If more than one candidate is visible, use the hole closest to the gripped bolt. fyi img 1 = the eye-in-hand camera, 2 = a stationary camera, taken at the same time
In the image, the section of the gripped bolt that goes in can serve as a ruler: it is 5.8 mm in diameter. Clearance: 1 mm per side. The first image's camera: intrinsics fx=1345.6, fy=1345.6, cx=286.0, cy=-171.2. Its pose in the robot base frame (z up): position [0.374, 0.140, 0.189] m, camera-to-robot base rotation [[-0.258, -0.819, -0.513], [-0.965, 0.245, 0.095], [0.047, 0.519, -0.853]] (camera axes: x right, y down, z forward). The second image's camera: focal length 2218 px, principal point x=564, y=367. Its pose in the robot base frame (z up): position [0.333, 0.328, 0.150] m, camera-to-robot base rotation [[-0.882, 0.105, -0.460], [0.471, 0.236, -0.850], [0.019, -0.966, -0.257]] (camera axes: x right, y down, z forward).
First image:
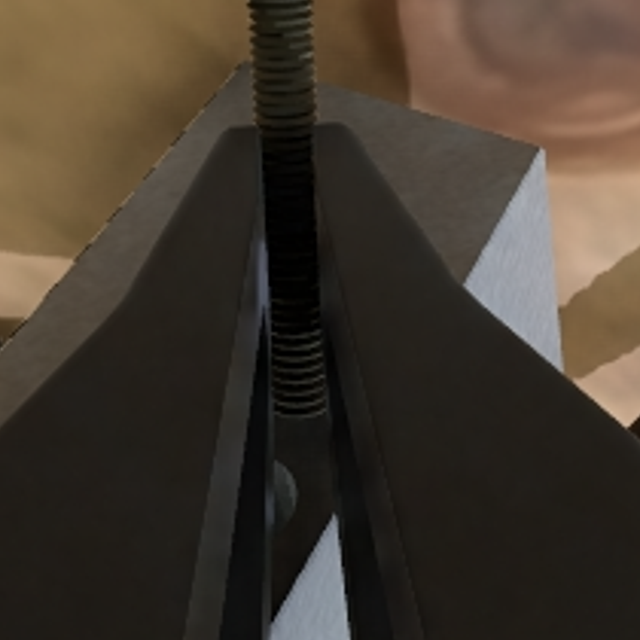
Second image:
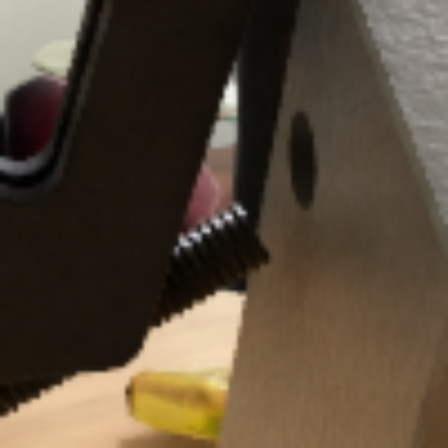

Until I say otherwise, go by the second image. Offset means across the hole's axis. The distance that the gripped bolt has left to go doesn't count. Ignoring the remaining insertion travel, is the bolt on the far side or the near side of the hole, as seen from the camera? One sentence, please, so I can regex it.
It is on the far side.
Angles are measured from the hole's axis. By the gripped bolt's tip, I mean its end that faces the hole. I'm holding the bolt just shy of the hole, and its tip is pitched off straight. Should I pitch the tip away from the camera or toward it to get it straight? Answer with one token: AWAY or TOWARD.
AWAY
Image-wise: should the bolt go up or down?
Up
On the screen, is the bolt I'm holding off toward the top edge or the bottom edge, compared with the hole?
bottom
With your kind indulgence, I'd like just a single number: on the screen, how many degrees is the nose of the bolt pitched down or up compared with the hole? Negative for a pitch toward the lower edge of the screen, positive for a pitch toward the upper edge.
+26.9°
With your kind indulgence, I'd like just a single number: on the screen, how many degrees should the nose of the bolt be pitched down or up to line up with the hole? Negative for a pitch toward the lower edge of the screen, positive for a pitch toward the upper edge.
-26.9°
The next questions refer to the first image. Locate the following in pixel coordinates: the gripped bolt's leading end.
x=299, y=404
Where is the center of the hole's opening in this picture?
x=250, y=499
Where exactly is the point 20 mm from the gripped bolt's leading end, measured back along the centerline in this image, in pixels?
x=288, y=180
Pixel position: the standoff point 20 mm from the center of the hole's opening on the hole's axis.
x=205, y=349
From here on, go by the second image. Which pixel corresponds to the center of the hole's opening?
x=302, y=160
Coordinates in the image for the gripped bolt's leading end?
x=255, y=231
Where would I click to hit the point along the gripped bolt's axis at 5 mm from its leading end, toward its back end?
x=201, y=262
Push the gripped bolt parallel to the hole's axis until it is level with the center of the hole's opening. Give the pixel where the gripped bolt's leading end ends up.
x=286, y=229
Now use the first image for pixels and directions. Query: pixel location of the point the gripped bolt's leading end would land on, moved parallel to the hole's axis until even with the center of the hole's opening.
x=304, y=422
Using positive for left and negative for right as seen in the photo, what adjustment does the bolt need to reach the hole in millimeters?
+6.2 mm
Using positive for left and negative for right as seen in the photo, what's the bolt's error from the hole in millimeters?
-6.2 mm
